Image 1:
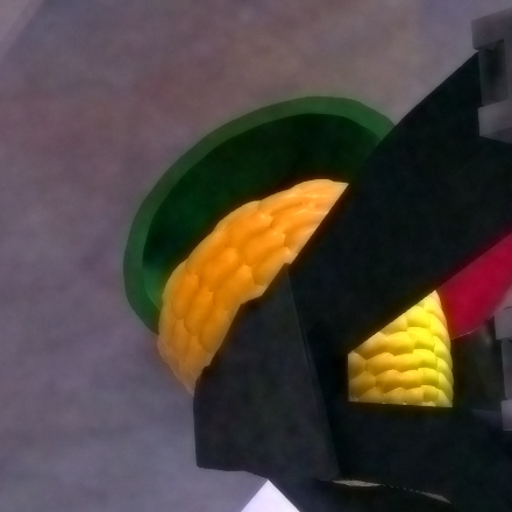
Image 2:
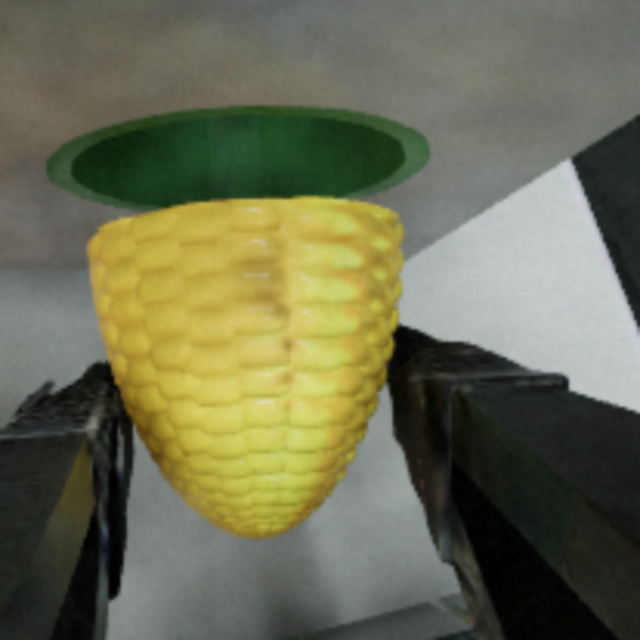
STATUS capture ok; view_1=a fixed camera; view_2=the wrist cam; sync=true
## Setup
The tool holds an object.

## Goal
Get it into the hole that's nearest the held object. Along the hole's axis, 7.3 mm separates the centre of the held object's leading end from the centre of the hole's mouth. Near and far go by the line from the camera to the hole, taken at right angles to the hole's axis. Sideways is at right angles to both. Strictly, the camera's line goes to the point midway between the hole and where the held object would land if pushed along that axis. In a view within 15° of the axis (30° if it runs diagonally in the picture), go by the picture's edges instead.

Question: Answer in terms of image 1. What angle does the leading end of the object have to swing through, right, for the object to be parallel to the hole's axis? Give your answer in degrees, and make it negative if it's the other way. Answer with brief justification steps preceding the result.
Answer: Leading end at (278, 285)
20 mm back along its center line: (346, 373)
If it were straight, that would be at (345, 373)
The difference has a component of 1.2 px right
At about 7.01 px/mm, that's 1.2 / 7.01 = 0.2 mm
Its back end leans asin(0.2 / 20) = 1° that way, so its leading end points left
=> 1
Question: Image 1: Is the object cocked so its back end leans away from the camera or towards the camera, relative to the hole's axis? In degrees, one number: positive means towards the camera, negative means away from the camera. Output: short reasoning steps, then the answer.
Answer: If it were straight, the object would be seen about 52° from end-on
It's seen about 53° from end-on
Its back end leans 53 - 52 = 1° away from the camera, so its leading end points towards the camera
=> -1
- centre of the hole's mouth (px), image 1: (270, 226)
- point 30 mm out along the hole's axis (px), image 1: (371, 357)
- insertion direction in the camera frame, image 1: [-0.50, -0.67, 0.54]
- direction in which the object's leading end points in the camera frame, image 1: [-0.51, -0.68, 0.53]
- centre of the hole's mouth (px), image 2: (238, 169)
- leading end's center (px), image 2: (244, 235)
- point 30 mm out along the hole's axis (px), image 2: (246, 409)
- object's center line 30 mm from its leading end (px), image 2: (256, 470)
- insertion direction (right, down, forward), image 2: [-0.03, -0.99, 0.17]
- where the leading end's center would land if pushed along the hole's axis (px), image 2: (242, 180)
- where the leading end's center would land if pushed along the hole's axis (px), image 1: (255, 254)
